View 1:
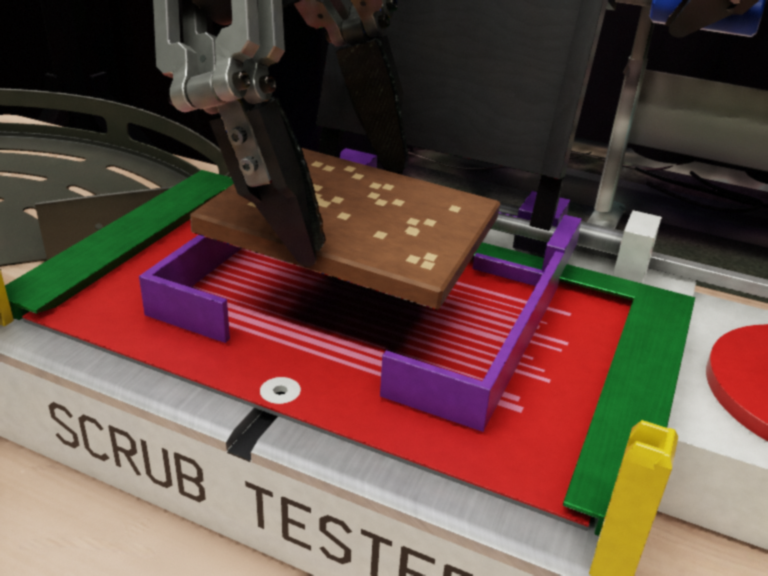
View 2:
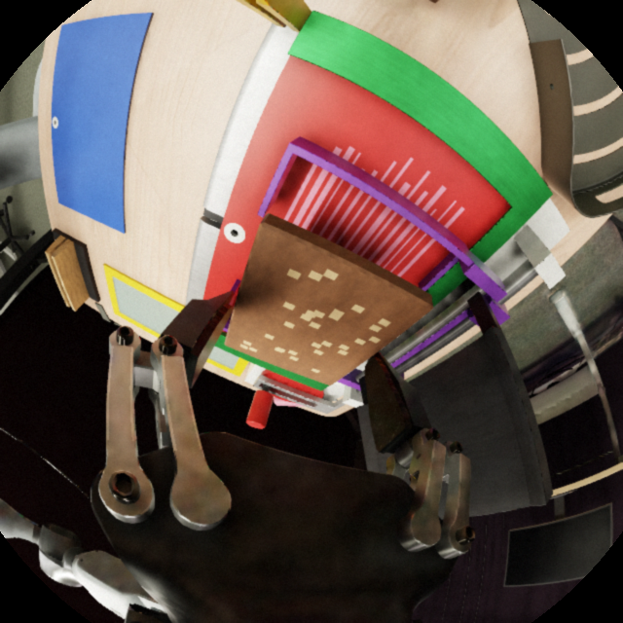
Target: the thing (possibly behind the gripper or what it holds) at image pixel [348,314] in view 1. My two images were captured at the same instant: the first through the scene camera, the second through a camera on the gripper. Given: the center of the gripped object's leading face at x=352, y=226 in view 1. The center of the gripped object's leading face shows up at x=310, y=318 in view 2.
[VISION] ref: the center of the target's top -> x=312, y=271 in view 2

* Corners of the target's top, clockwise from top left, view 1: x=36, y=322, x=224, y=197, x=632, y=307, x=560, y=516
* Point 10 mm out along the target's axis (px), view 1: x=348, y=295
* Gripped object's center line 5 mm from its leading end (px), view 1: x=353, y=215
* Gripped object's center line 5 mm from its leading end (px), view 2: x=308, y=325
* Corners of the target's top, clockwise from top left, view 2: x=289, y=54, x=509, y=203, x=322, y=373, x=198, y=318
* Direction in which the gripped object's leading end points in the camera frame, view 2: [0.19, -0.75, 0.63]
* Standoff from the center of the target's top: 39.9 mm
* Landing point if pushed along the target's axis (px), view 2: x=321, y=273
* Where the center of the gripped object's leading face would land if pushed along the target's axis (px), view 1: x=350, y=306
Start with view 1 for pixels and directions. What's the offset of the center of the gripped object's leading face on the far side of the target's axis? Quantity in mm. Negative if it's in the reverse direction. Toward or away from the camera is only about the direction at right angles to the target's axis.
6.1
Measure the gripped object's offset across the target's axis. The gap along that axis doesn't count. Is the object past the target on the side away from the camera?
Yes
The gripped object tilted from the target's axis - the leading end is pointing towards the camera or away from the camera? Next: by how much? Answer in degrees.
Away, 0.6°
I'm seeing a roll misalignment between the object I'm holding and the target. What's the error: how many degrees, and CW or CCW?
2.7° CCW
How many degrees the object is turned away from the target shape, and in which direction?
2.7° counterclockwise
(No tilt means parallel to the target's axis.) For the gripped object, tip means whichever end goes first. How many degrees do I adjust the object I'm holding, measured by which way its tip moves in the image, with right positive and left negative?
3.2°
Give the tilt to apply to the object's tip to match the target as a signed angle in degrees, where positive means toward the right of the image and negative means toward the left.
+3.2°
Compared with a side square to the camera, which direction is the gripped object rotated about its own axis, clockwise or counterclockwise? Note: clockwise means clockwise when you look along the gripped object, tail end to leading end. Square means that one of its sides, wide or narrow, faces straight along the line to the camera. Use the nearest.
Clockwise
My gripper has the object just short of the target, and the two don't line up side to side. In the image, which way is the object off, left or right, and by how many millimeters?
Right, 0.7 mm
